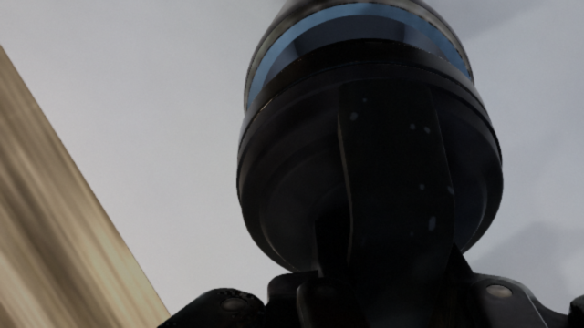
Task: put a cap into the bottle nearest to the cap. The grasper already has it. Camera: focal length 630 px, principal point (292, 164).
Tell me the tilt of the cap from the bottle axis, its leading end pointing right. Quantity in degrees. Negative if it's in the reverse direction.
-1
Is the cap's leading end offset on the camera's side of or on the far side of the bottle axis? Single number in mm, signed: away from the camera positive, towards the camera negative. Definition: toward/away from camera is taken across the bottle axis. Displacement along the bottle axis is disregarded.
0
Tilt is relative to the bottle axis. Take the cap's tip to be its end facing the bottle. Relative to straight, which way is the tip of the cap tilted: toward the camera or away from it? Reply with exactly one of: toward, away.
toward
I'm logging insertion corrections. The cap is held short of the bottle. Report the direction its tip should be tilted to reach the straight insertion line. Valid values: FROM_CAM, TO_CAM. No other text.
FROM_CAM
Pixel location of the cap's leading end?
(359, 133)
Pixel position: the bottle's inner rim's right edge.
(464, 104)
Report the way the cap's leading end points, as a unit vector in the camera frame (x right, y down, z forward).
[-0.02, -0.67, 0.74]
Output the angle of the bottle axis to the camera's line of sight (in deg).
17
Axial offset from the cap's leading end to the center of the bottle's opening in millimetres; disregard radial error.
15 mm
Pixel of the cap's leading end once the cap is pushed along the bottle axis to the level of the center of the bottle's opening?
(358, 119)
